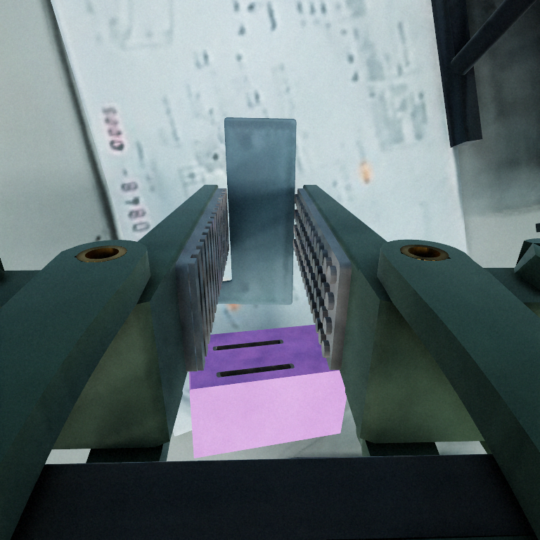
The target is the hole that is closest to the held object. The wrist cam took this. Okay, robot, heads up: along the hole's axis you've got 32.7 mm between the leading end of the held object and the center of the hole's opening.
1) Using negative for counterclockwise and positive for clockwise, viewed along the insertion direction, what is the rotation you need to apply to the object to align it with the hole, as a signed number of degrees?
-12.7°
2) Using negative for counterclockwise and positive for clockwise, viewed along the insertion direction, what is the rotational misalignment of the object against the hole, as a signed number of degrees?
+12.7°
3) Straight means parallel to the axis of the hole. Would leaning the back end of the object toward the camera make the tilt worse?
No
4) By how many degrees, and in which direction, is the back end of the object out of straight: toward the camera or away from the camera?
4.4°, away from the camera
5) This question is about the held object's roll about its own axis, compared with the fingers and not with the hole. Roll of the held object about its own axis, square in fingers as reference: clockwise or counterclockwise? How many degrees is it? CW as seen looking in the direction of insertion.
1.3° clockwise
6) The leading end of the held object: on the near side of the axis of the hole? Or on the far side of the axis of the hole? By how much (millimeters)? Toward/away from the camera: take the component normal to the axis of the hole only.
1.6 mm to the near side
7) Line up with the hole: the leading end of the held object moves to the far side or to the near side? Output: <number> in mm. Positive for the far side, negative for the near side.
1.6
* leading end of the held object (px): (254,304)
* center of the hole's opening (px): (256,370)
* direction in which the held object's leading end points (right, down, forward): [-0.04, 0.94, 0.34]
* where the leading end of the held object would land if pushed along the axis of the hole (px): (252,372)
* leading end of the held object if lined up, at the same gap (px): (258,302)
